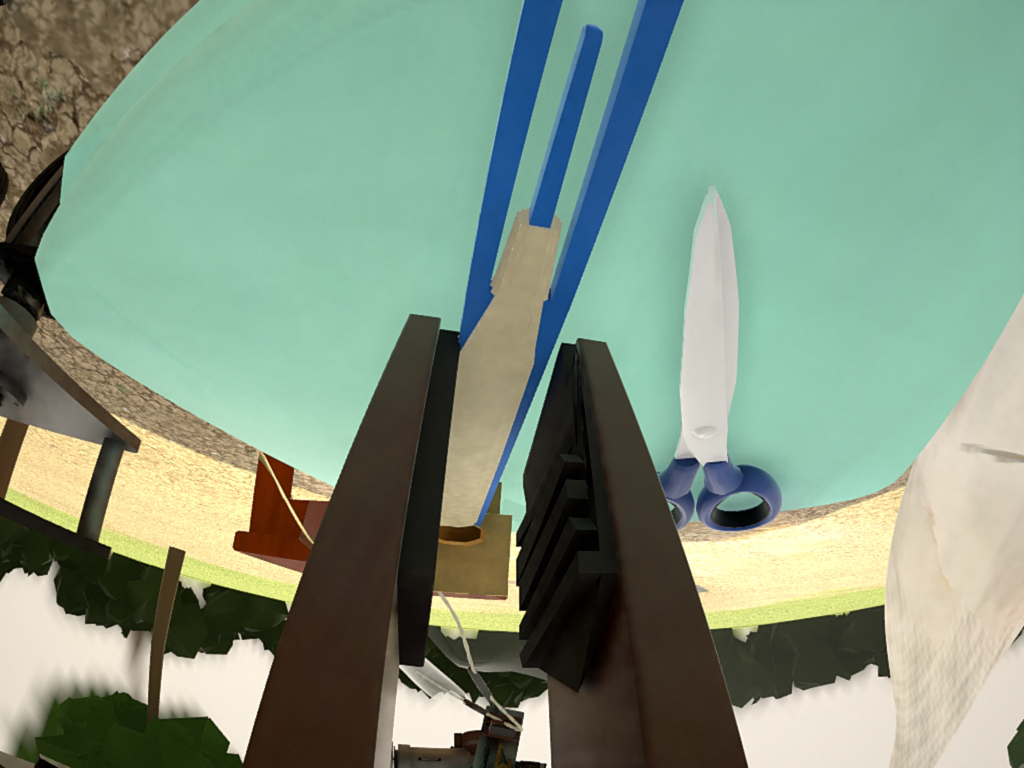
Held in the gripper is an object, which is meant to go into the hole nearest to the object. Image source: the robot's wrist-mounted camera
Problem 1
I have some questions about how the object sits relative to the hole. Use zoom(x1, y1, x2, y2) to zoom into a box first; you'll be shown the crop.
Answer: zoom(360, 430, 560, 630)
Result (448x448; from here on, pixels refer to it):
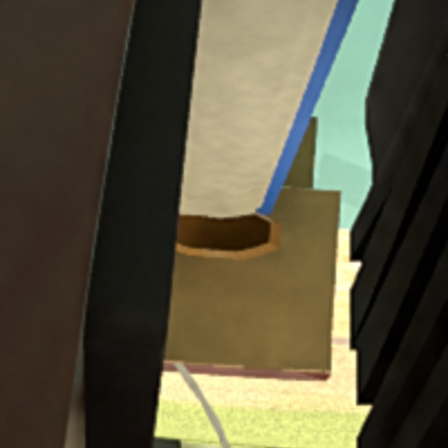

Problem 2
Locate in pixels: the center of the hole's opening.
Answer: (220, 232)

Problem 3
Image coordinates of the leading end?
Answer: (214, 204)

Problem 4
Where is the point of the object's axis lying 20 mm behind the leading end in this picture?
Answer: (229, 144)

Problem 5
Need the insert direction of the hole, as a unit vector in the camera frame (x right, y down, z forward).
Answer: [-0.12, 0.28, 0.95]

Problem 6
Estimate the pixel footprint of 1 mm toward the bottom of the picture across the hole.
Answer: 8.4

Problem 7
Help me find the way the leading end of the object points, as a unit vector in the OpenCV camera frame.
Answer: [-0.18, 0.55, 0.82]

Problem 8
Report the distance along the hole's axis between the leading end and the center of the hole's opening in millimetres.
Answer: Hard to tell from nearly end-on: about 0 to 7 mm. A look from the side would settle it.

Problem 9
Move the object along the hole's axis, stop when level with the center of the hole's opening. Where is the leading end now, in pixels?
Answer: (214, 204)

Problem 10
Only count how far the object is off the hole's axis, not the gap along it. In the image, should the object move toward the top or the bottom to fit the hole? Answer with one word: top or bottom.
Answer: bottom

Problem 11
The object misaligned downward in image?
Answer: No

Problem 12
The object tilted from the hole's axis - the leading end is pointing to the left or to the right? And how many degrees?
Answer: left, 4 deg

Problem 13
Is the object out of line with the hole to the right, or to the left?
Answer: left

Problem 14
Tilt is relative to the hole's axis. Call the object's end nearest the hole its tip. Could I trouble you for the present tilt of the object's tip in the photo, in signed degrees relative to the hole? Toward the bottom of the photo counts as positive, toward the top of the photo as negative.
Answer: +17°

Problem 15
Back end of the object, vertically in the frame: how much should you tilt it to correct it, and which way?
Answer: 17°, down
